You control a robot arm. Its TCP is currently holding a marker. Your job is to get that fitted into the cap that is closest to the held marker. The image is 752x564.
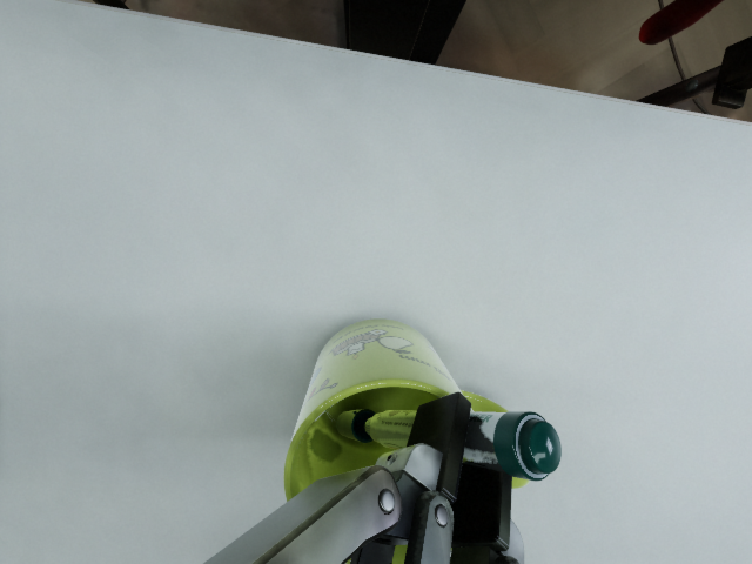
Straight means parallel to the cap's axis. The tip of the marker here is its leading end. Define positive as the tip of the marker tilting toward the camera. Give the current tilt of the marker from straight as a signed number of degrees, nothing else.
5
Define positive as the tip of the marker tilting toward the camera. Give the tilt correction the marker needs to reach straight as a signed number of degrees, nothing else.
-5
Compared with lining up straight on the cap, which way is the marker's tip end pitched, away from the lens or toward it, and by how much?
Toward the lens, 5°
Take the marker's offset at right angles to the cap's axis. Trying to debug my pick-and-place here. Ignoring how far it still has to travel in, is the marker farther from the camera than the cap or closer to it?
Closer
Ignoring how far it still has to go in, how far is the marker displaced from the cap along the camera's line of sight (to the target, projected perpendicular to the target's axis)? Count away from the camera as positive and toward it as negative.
-2.8 mm
